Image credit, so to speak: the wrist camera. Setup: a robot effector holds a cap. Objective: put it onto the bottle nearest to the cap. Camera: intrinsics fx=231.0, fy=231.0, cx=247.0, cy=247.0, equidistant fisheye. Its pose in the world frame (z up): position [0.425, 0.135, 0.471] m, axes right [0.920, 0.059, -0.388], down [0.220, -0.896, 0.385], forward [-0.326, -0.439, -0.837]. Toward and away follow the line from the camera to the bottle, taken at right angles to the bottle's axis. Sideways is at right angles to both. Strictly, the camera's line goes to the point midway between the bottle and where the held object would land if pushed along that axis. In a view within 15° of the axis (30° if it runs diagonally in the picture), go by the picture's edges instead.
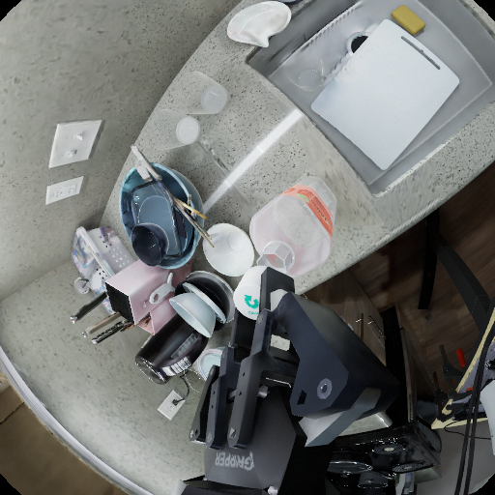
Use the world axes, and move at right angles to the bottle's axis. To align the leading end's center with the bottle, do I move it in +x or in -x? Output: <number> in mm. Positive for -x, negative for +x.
5
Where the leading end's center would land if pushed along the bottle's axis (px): [276, 265]
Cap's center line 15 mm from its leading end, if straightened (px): [257, 296]
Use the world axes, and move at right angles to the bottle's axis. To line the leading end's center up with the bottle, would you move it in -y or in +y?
-y
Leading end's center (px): [264, 285]
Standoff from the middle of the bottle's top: 32 mm
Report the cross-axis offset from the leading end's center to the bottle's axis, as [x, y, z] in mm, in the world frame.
[-4.6, -2.1, 0.0]
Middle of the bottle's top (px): [271, 266]
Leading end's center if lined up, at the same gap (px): [258, 285]
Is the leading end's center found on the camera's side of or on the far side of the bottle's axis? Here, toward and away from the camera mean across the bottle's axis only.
Camera's side
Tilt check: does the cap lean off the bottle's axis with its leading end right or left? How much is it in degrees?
1.7° left
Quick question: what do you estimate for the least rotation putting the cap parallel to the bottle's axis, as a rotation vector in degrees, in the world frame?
[0, -2, 0]
